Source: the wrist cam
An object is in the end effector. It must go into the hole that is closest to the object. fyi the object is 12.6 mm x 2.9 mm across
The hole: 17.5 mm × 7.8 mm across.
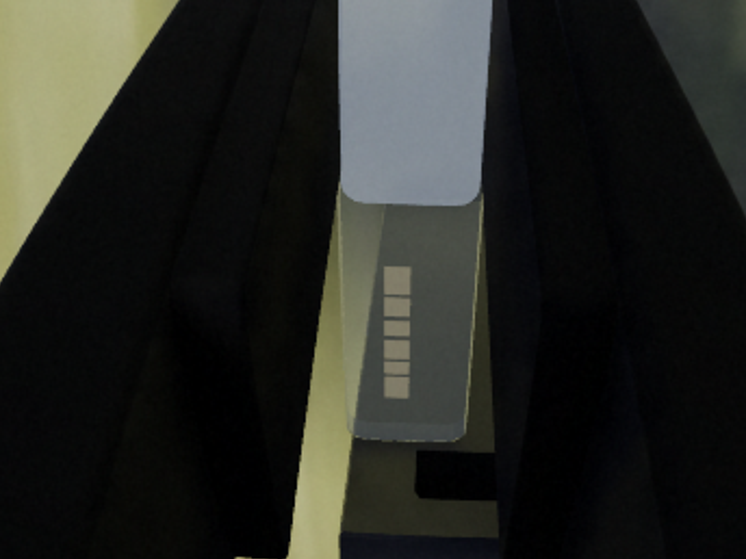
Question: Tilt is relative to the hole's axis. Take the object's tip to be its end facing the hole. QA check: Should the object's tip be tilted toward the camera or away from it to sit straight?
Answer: The tip should be tilted 11° toward the camera.

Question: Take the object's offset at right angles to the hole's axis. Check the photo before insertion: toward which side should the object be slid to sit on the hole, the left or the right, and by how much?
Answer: The right, 10.2 mm

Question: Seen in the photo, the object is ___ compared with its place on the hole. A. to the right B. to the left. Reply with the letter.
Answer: B

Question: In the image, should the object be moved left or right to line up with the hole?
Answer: Right

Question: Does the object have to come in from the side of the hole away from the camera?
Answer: Yes

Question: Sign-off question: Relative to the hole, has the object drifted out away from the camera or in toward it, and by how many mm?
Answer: Out away from the camera, 5.4 mm
